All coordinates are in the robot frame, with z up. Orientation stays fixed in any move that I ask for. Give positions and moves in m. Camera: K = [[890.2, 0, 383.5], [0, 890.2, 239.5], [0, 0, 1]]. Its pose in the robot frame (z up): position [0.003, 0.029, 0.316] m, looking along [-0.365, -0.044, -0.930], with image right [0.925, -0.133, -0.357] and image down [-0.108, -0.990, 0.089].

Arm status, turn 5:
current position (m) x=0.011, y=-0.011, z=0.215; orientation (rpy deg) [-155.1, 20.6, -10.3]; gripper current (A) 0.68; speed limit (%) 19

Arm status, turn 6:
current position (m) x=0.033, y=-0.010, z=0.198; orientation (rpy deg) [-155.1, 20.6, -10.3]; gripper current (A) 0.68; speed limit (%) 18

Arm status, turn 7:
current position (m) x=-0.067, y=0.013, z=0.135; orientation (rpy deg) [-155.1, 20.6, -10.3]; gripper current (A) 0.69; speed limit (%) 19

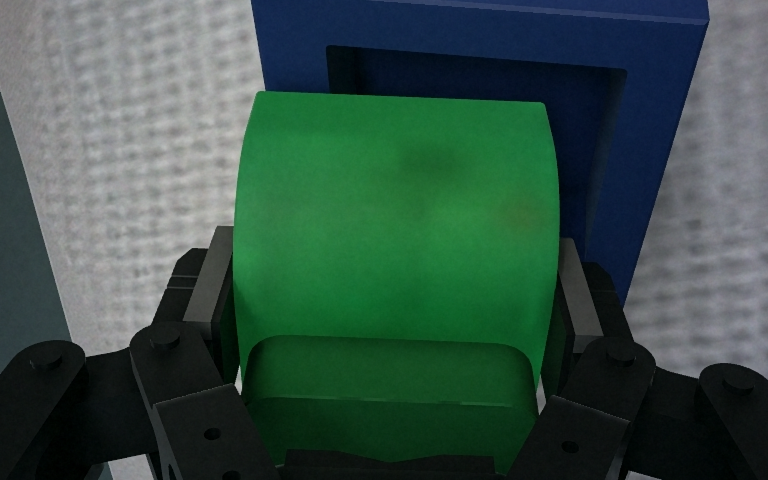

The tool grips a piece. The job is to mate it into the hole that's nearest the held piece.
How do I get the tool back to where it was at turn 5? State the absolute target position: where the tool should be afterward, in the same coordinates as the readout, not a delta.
x=0.011, y=-0.011, z=0.215
